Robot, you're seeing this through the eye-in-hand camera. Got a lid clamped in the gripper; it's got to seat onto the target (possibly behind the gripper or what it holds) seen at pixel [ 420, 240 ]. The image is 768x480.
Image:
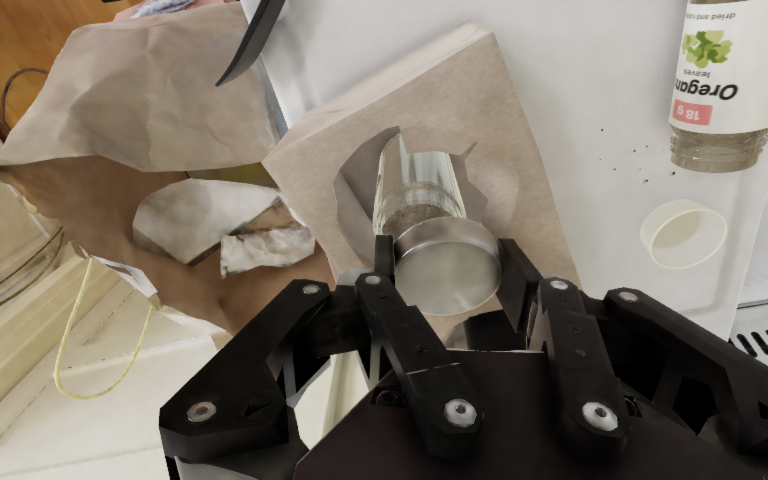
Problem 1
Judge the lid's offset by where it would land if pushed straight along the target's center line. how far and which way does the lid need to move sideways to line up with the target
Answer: 8.5 mm left
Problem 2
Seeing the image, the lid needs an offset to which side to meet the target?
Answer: The left
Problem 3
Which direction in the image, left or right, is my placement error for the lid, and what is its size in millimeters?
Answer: Right, 8.5 mm
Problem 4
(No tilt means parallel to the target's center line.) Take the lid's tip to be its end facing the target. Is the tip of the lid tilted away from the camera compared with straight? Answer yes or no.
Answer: no
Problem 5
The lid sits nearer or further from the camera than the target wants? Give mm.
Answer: Further, 4.4 mm.
